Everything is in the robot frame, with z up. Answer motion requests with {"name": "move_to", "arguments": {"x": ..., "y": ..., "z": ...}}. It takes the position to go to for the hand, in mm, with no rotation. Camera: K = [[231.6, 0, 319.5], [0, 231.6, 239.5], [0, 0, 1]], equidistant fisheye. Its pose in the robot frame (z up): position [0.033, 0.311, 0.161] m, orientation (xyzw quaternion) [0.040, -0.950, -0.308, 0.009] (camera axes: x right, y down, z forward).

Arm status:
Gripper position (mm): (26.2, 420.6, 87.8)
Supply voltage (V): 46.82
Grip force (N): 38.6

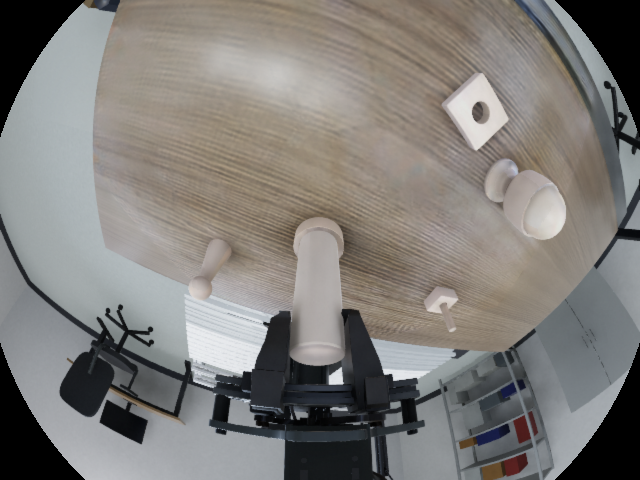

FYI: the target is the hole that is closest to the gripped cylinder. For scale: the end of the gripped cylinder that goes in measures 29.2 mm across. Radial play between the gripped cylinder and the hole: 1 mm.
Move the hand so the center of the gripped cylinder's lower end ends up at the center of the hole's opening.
{"name": "move_to", "arguments": {"x": 25.6, "y": 426.1, "z": 84.1}}

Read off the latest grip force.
38.6 N

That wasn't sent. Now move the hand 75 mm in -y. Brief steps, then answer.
Now at (26.2, 420.6, 87.8)
Move by (0.0, -75.0, 0.0)
x: 26.2 + 0.0 = 26.2
y: 420.6 - 75.0 = 345.6
z: 87.8 + 0.0 = 87.8
Answer: {"name": "move_to", "arguments": {"x": 26.2, "y": 345.6, "z": 87.8}}
